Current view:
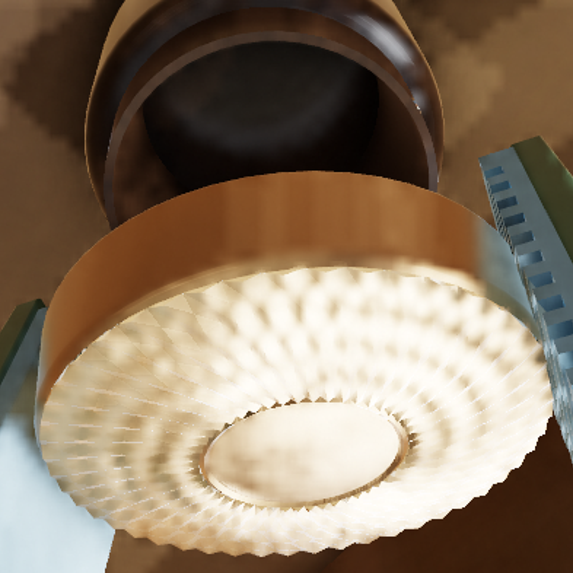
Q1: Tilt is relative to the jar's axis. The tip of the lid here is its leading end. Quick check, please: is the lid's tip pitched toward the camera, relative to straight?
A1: Yes
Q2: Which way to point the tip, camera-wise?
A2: Away from the camera.
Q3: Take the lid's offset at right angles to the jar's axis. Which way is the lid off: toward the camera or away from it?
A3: Away from the camera, 3 mm.
